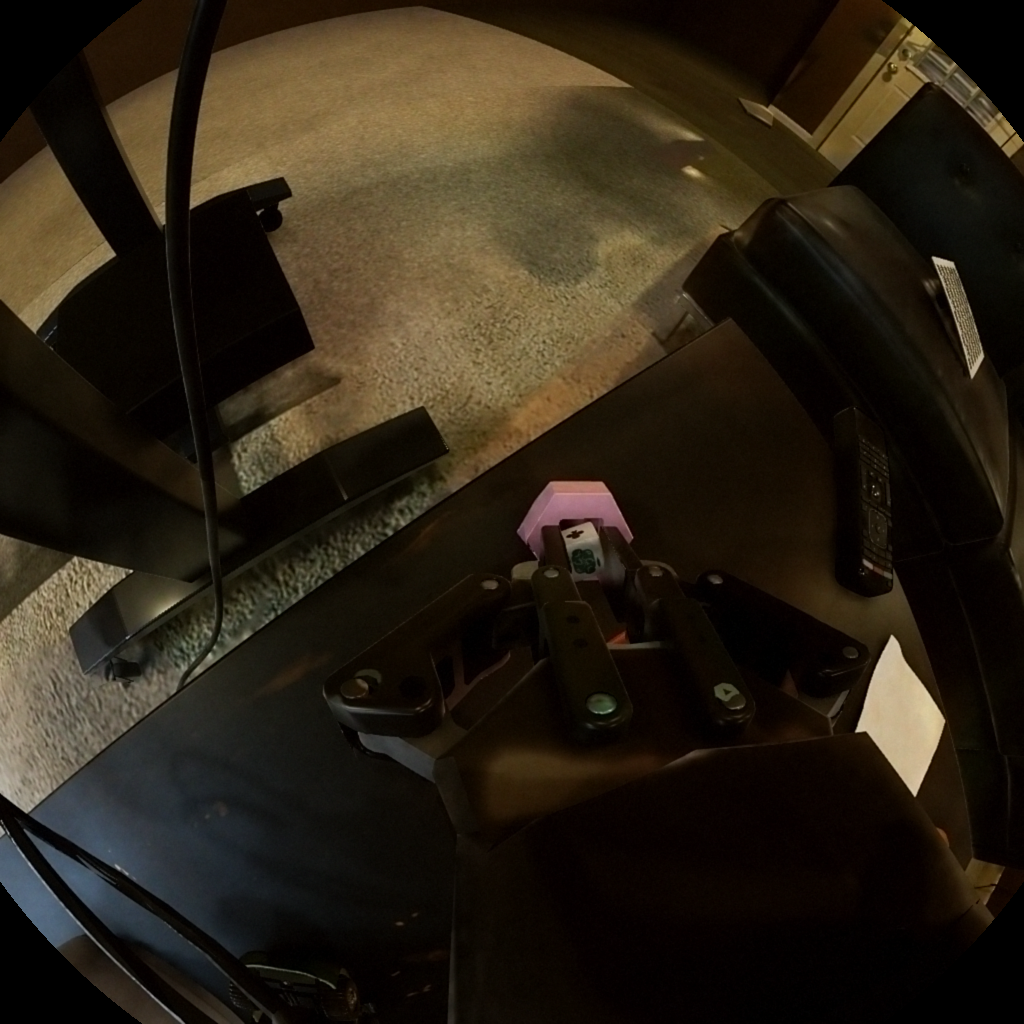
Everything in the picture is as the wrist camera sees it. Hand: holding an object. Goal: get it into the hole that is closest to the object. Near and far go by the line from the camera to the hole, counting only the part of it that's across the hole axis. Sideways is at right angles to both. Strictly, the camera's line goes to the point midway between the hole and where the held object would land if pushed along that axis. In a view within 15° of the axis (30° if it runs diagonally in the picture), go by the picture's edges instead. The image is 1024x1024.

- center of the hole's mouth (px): [580, 539]
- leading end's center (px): [577, 543]
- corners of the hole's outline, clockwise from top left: [559, 518], [604, 518], [600, 559], [557, 560]
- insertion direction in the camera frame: [-0.01, -0.34, 0.94]
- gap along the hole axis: 2.0 mm
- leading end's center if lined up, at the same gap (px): [581, 541]
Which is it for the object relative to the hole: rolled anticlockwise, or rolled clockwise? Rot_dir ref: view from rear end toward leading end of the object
anticlockwise
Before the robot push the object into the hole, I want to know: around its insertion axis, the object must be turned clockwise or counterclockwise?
Clockwise
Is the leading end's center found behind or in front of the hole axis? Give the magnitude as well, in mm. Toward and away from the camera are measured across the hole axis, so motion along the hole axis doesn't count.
0.3 mm behind
